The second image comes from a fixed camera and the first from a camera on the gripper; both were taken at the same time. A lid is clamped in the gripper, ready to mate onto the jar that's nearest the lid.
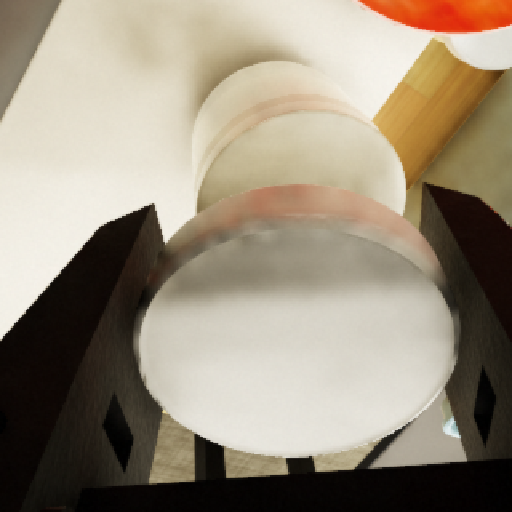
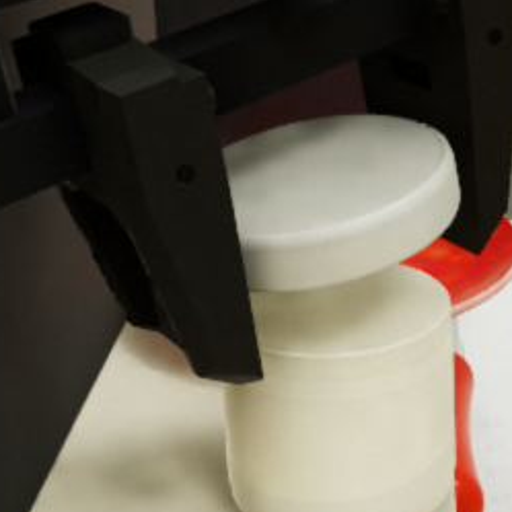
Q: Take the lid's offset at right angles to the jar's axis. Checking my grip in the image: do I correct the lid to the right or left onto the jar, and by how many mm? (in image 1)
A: Right, 6.9 mm

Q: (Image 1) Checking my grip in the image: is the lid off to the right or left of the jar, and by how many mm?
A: Left, 6.9 mm

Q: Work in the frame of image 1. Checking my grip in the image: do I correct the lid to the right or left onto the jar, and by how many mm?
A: Right, 6.9 mm

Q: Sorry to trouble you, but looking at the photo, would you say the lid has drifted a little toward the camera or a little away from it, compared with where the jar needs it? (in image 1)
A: away

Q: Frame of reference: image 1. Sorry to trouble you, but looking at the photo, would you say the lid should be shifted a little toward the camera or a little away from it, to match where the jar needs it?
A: toward

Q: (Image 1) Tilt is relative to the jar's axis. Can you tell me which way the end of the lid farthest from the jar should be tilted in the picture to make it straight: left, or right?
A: Right
